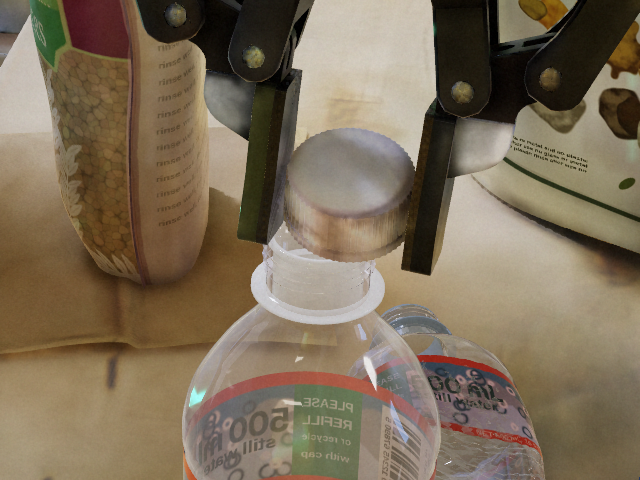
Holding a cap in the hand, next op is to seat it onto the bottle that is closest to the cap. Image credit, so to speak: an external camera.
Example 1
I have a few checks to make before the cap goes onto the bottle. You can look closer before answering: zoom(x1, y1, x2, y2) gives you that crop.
zoom(180, 20, 500, 340)
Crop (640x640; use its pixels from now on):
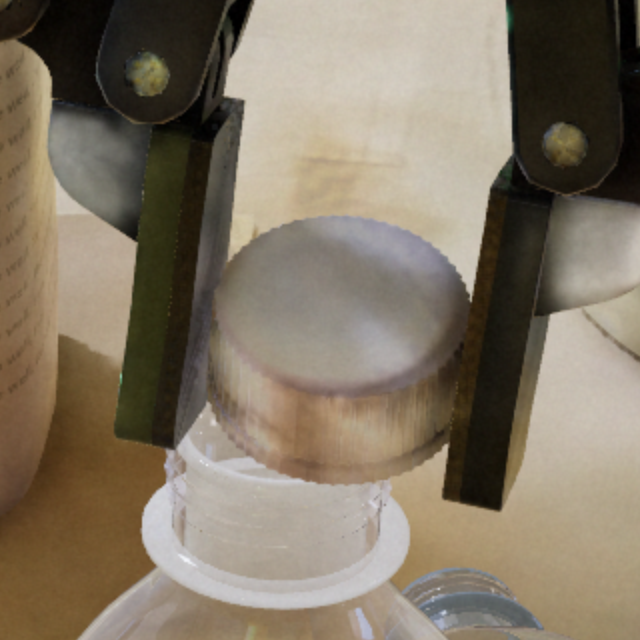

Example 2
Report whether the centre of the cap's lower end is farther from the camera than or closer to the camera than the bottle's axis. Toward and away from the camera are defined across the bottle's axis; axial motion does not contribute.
closer

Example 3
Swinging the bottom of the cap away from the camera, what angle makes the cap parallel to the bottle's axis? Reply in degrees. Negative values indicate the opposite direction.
-16

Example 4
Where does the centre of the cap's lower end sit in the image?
[337, 390]

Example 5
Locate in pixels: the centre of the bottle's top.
[280, 429]

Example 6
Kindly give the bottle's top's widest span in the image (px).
213

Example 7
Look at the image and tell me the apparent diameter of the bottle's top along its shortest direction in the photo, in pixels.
111

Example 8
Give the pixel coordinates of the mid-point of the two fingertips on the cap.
[321, 457]

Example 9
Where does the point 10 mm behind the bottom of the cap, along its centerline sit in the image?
[340, 331]

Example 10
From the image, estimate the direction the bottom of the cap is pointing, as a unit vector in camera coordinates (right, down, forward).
[-0.03, 0.66, 0.75]

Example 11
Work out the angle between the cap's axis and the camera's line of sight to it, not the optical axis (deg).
42

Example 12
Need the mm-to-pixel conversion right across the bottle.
8.5

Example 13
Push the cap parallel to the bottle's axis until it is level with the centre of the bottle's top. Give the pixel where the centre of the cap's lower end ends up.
[334, 441]

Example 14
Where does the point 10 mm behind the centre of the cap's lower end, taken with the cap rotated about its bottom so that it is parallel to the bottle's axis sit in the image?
[340, 316]
